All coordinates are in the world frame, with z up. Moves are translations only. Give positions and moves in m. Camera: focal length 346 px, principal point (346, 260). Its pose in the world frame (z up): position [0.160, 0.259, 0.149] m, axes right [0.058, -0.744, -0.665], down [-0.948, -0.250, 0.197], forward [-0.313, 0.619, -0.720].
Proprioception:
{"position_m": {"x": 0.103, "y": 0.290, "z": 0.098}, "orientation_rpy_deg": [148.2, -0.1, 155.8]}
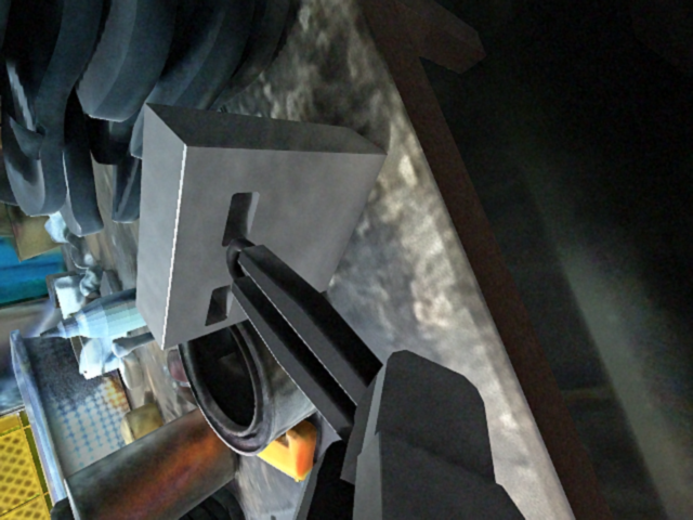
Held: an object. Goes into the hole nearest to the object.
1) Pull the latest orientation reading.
[148.2, -0.1, 155.8]
